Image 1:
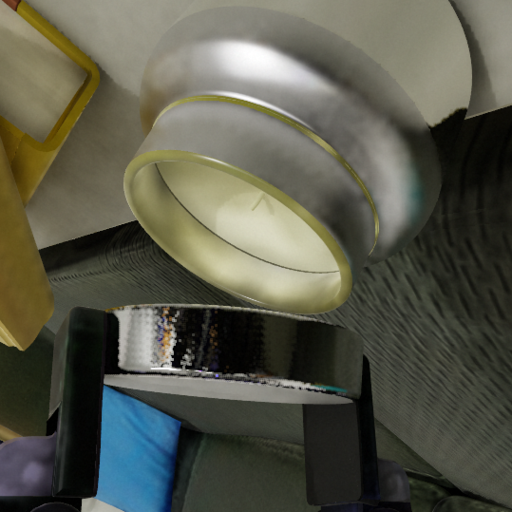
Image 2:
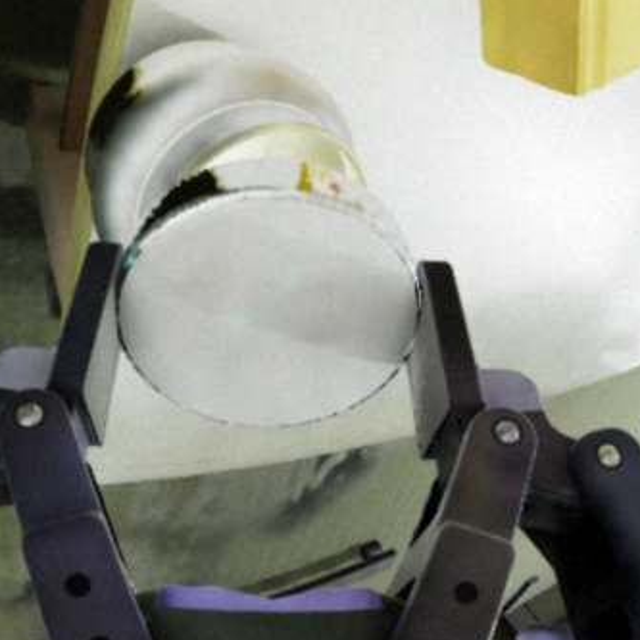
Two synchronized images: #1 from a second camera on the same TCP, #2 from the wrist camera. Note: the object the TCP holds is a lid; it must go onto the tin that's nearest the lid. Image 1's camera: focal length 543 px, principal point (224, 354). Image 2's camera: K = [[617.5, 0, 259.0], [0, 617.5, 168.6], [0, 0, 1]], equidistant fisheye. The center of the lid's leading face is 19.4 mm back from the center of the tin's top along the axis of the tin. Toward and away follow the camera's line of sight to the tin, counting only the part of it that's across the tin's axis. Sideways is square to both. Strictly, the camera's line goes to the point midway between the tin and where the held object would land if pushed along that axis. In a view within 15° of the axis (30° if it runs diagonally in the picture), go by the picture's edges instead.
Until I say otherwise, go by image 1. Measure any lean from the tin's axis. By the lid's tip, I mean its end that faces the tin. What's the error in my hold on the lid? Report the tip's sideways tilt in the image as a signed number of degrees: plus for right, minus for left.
-23°
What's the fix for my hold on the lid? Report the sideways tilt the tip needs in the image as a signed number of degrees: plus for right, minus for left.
23°
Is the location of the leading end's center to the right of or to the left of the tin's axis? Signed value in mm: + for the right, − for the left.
9.1
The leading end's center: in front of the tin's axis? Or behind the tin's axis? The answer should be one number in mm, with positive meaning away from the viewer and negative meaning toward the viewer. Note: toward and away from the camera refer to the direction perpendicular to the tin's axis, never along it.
2.9
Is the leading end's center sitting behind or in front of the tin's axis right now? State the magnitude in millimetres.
2.9 mm behind
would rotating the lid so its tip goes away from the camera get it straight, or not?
yes
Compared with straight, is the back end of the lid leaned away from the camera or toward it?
Away from the camera
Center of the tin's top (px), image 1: (232, 247)
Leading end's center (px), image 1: (227, 335)
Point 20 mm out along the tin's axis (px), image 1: (193, 315)
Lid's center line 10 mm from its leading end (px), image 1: (223, 376)
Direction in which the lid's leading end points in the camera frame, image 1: [0.08, -0.99, 0.13]
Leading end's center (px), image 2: (267, 288)
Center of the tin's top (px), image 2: (271, 238)
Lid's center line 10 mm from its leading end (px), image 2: (268, 318)
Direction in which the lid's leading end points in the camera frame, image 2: [0.01, -0.44, 0.90]
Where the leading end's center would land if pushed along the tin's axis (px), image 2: (235, 245)
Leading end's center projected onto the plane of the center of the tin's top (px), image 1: (262, 269)
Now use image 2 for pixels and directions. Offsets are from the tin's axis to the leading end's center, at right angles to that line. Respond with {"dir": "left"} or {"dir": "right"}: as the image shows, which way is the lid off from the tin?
{"dir": "left"}
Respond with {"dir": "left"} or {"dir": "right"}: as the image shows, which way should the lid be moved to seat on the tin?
{"dir": "right"}
